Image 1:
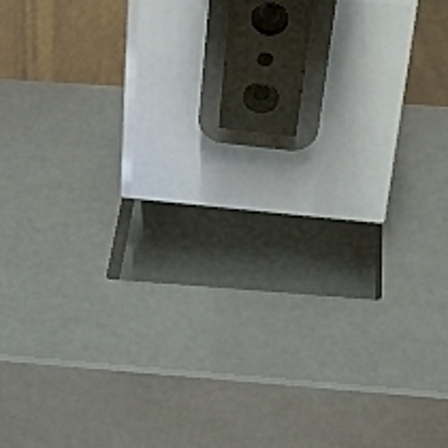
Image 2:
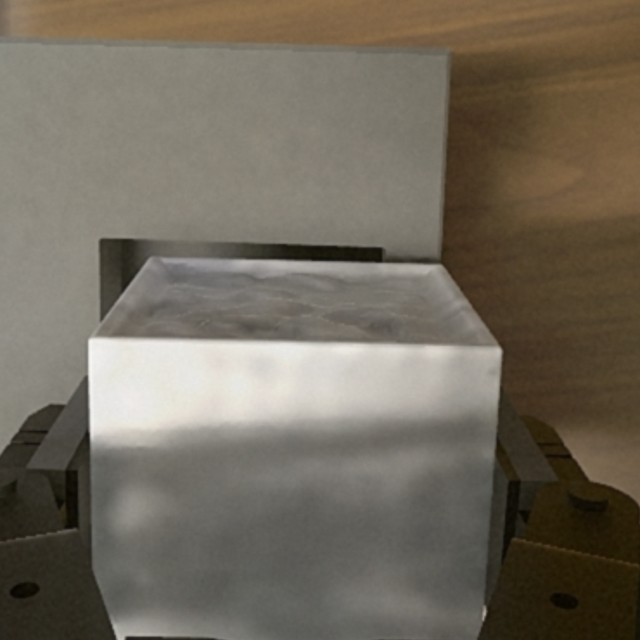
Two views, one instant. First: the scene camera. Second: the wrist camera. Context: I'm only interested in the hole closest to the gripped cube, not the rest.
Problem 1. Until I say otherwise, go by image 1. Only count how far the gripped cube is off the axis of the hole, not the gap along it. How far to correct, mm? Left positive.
0.9 mm

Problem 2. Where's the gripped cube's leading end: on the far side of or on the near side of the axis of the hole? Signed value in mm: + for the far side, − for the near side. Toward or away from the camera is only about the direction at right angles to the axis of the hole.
11.0

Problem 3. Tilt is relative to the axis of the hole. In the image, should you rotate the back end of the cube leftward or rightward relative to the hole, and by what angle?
Leftward, 2°

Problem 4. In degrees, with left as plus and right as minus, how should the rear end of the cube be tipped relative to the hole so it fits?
+2°

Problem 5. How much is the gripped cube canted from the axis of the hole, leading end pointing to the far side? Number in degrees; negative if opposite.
-3
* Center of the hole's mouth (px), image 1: [251, 200]
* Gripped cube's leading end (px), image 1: [259, 136]
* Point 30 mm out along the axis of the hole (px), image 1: [258, 79]
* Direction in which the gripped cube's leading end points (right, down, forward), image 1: [-0.01, 0.80, 0.59]
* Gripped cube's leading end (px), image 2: [293, 393]
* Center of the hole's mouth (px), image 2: [240, 375]
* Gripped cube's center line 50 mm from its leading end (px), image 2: [291, 523]
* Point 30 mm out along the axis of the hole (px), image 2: [218, 429]
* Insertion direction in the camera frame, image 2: [0.03, -0.16, 0.99]
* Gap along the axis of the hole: 8.2 mm
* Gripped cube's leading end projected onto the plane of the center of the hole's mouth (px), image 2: [295, 380]
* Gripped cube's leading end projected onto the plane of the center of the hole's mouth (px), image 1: [258, 168]
